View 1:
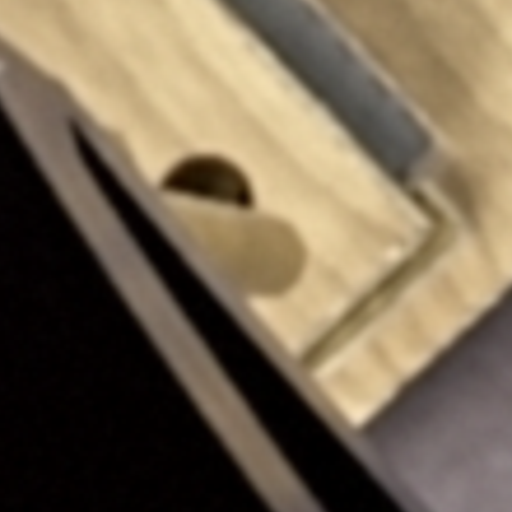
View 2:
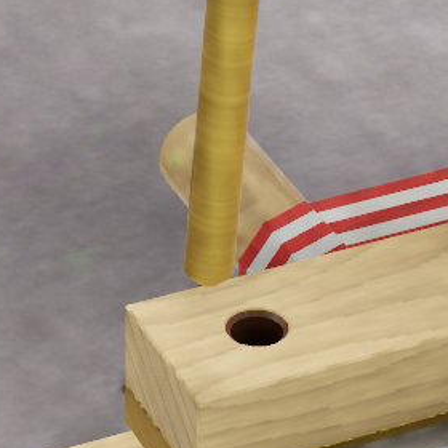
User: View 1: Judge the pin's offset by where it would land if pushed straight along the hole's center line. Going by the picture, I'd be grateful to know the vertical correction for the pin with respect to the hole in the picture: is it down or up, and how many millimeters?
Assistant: Up, 4.2 mm
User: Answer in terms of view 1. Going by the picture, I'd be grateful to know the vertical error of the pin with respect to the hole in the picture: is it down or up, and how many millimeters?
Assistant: Down, 4.2 mm
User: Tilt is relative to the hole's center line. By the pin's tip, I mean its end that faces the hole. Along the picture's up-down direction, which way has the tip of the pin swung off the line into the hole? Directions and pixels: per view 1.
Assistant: Downward
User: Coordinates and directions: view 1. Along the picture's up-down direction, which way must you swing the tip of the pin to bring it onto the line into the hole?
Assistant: Upward
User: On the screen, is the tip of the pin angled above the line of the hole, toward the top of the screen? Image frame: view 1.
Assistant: No
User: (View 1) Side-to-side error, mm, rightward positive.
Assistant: 7.1 mm
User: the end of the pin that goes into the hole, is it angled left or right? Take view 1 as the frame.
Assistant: right
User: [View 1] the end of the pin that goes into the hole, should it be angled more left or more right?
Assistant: left
